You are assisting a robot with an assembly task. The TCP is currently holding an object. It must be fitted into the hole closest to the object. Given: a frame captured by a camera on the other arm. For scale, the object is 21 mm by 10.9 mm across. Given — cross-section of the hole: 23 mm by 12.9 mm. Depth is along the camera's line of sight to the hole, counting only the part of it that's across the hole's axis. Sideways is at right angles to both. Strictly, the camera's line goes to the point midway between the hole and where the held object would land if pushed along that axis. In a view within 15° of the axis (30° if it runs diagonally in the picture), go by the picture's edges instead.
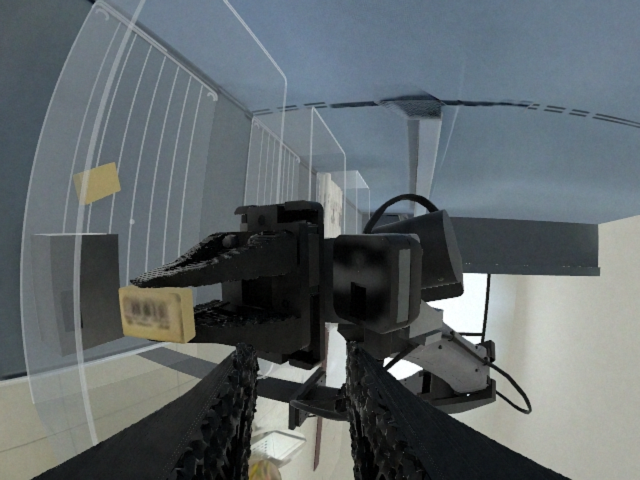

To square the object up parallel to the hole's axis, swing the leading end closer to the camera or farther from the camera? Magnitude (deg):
Farther, 13°
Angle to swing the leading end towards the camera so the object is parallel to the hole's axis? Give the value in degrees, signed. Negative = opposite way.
-13
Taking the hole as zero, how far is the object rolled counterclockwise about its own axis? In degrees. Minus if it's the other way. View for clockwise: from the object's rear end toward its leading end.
0
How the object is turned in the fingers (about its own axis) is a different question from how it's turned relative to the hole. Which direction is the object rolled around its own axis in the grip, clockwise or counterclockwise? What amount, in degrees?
0°
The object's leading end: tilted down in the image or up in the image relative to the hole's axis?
Down
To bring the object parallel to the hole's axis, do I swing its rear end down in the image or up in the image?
Down
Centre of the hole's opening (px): (71,310)
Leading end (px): (127,309)
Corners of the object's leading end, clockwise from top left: (117,288), (132,284), (136,328), (122,335)
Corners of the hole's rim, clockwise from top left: (60,291), (79,288), (83,328), (65,332)
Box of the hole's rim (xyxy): [60, 288, 83, 332]
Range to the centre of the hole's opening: 19.0 cm
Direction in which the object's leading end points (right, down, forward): [-1.00, 0.00, 0.04]
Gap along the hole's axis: 52.9 mm
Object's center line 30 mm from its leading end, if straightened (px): (173,323)
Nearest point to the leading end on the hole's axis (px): (123,333)
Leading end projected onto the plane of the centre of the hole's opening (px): (74,291)
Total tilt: 15°
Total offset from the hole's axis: 10.8 mm
